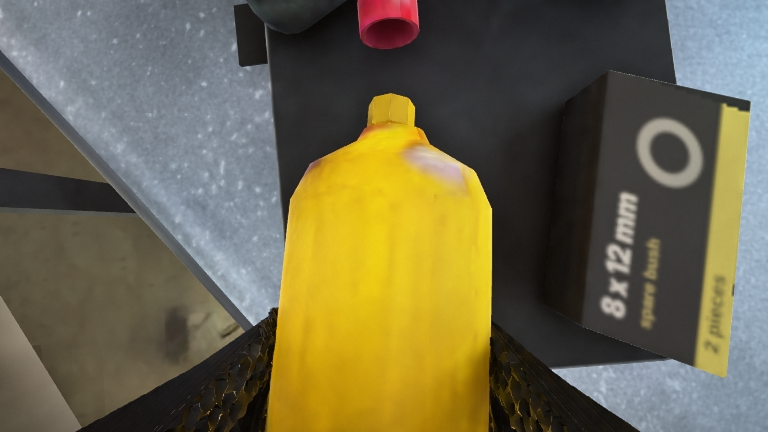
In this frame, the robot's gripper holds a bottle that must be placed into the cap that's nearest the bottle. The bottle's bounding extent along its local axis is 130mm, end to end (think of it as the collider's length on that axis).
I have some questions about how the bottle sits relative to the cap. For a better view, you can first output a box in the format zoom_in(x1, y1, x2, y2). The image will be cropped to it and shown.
zoom_in(160, 0, 520, 360)
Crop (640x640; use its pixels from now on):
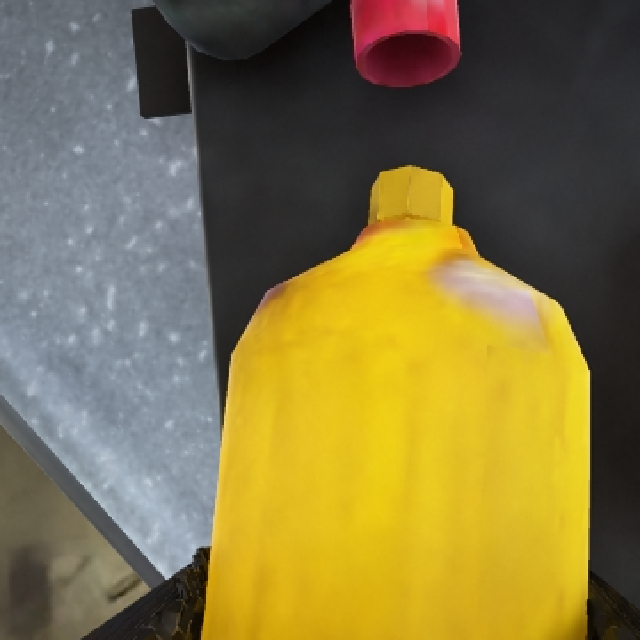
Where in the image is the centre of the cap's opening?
[407, 60]
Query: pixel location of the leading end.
[412, 190]
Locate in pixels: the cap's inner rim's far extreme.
[409, 83]
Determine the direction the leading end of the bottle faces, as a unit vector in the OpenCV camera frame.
[0.07, -0.98, 0.19]
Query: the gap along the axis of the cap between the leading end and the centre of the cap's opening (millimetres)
25 mm
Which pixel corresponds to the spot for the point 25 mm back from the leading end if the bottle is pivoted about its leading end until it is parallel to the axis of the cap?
[420, 324]
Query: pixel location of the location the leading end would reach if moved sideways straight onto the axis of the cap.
[415, 193]
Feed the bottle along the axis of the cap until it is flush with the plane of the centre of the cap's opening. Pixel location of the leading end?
[404, 55]
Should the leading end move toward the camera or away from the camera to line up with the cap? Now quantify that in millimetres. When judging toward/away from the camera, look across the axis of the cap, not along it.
Away, 2 mm
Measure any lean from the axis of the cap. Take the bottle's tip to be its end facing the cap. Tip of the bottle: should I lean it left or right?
Left.
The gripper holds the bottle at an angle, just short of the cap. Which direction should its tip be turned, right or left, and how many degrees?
Left, 7 degrees
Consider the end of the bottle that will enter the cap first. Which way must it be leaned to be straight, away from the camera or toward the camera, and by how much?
Toward the camera, 14°
